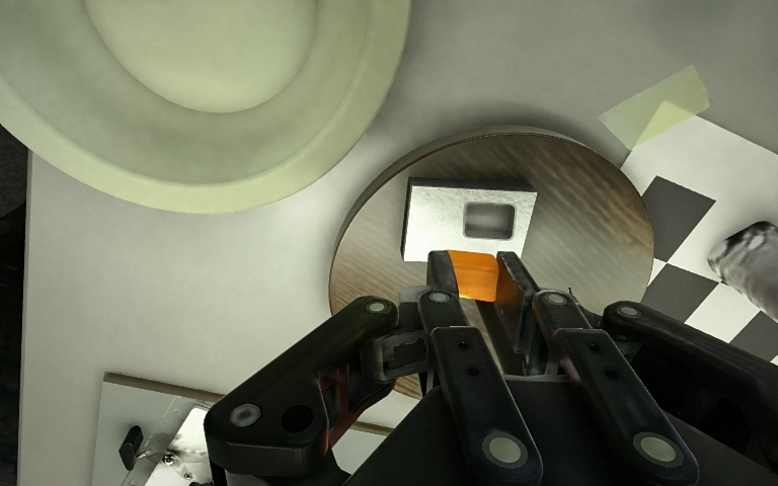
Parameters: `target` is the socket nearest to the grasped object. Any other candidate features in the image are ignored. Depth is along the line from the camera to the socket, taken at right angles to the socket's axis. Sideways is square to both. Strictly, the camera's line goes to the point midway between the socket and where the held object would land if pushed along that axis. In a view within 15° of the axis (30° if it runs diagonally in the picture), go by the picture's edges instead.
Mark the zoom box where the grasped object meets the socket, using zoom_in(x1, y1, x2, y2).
zoom_in(360, 130, 550, 320)
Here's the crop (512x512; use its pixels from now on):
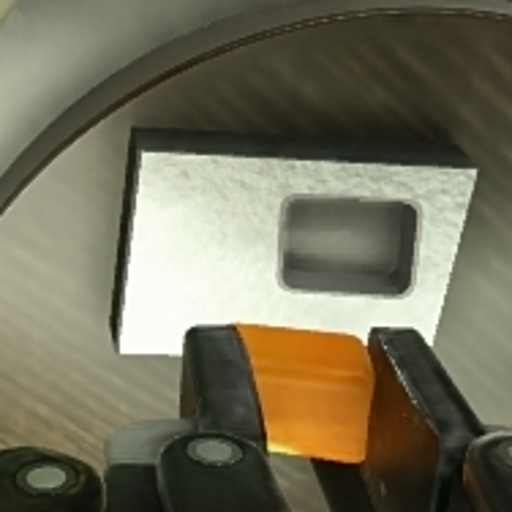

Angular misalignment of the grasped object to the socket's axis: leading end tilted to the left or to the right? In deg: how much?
9.2° right

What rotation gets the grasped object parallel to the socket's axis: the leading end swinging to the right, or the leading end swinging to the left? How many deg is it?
9.2° left

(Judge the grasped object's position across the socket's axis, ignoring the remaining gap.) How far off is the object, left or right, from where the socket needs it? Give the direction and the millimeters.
17 mm left

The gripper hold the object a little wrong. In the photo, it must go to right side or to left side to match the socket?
Right side

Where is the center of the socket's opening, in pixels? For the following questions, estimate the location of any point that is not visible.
[349, 247]

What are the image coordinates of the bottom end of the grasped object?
[290, 368]

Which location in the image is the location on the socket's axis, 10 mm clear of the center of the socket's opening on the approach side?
[365, 275]

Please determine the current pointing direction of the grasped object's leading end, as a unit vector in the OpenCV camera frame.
[0.09, -0.52, 0.85]

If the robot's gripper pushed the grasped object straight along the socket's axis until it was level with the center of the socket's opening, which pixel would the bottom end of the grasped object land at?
[253, 282]

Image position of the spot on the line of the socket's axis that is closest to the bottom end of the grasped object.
[399, 330]
